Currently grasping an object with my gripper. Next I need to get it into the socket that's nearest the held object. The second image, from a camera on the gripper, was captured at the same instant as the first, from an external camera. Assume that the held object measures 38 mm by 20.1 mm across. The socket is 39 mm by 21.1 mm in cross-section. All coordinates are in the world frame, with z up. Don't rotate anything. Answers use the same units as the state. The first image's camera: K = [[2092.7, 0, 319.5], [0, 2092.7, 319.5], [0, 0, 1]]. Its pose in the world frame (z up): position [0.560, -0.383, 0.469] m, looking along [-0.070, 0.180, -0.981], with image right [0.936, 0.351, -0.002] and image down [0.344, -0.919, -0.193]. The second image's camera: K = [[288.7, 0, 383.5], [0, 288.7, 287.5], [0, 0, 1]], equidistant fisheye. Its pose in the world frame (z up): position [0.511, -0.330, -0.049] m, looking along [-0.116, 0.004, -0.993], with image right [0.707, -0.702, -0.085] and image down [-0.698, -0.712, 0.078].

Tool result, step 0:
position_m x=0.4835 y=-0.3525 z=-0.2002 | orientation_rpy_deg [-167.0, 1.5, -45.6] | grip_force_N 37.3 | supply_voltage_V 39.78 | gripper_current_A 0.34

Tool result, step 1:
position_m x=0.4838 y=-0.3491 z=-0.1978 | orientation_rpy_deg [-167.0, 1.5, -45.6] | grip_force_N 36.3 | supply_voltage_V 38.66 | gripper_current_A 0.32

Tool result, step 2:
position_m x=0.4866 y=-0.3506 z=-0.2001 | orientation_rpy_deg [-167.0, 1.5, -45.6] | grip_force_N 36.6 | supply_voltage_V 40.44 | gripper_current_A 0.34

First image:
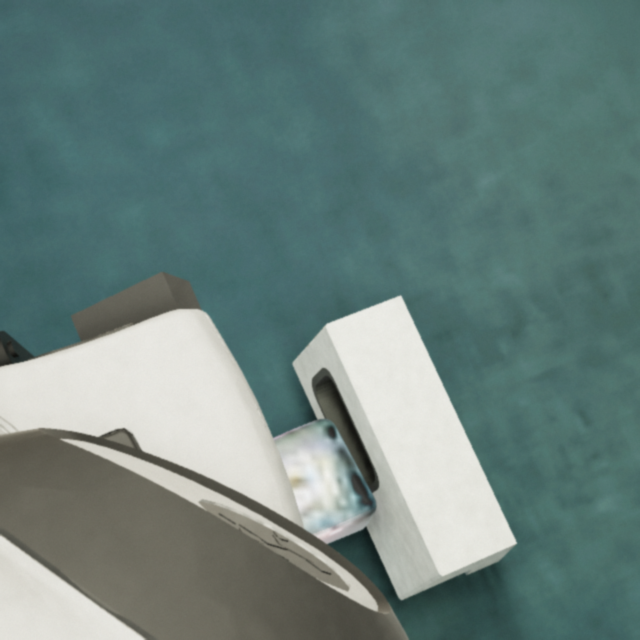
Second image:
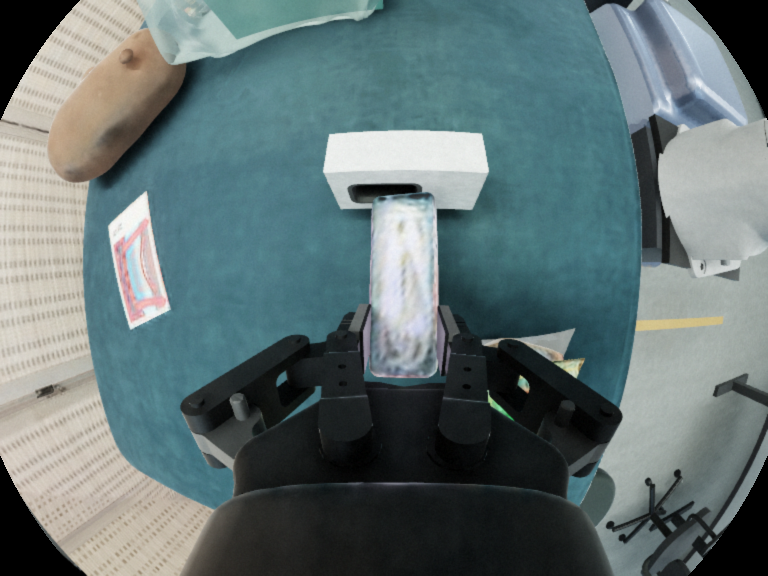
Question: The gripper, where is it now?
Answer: x=0.4866 y=-0.3506 z=-0.2001
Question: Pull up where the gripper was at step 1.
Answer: x=0.4838 y=-0.3491 z=-0.1978
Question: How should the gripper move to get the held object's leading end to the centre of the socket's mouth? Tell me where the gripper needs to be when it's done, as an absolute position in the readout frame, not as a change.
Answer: x=0.4803 y=-0.3407 z=-0.1961
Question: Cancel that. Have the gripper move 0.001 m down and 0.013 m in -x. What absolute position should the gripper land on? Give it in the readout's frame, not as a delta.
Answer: x=0.4736 y=-0.3506 z=-0.2011
